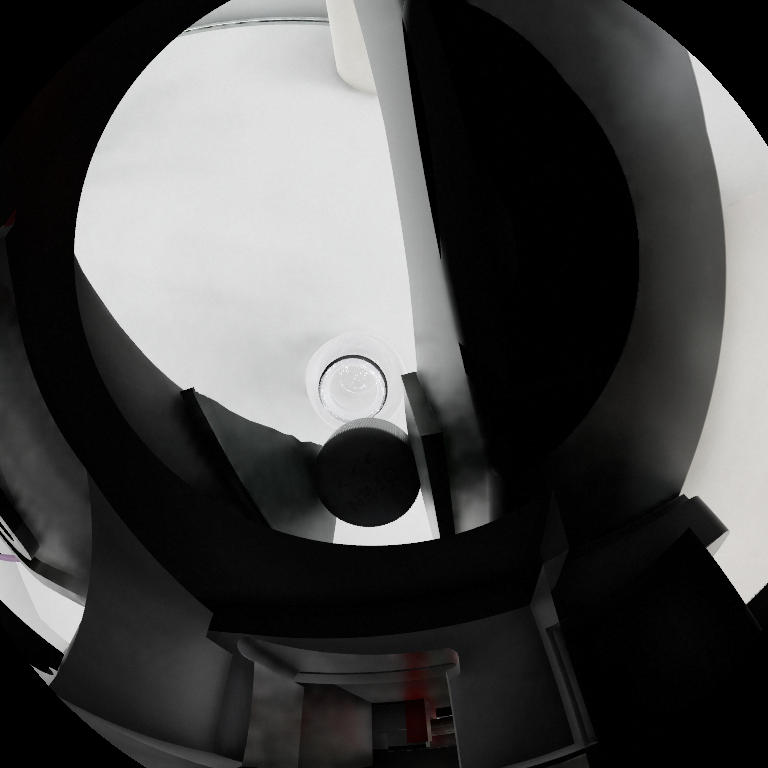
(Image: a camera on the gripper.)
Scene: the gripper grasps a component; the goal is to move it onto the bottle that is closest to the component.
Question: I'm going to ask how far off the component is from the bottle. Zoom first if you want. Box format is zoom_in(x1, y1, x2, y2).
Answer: zoom_in(250, 320, 490, 560)
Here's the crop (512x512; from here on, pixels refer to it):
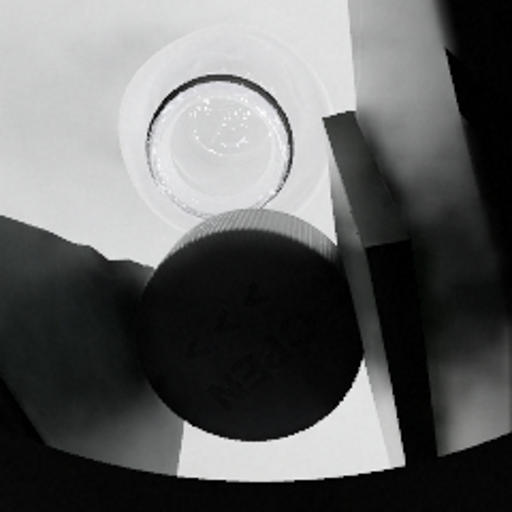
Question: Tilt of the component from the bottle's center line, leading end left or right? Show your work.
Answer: Leading end at (255, 309)
10 mm back along its center line: (249, 333)
If it were straight, that would be at (257, 335)
The difference has a component of 7.8 px left
At about 7.7 px/mm, that's 7.8 / 7.7 = 1.0 mm
Its back end leans asin(1.0 / 10) = 6° that way, so its leading end points right
=> right
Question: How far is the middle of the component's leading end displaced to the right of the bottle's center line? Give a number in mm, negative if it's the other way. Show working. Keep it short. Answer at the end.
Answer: Leading end at (255, 309), bottle at (217, 157)
Gap along the axis ≈ 31.1 mm
Pushed straight on, it lands at (252, 253)
Its miss has a component of 33.5 px right
Scale that way ≈ 5.35 px/mm
Offset = 33.5 / 5.35 = 6.3 mm
=> 6.3
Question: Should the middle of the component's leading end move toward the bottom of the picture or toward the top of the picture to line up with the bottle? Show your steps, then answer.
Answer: Leading end at (255, 309), bottle at (217, 157)
Gap along the axis ≈ 31.1 mm
Pushed straight on, it lands at (252, 253)
Its miss has a component of 96.3 px toward the bottom of the picture
Scale that way ≈ 5.24 px/mm
Offset = 96.3 / 5.24 = 18.4 mm
=> up
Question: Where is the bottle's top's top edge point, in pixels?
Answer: (216, 89)
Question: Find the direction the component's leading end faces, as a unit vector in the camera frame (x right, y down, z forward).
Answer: [0.04, -0.07, 1.00]
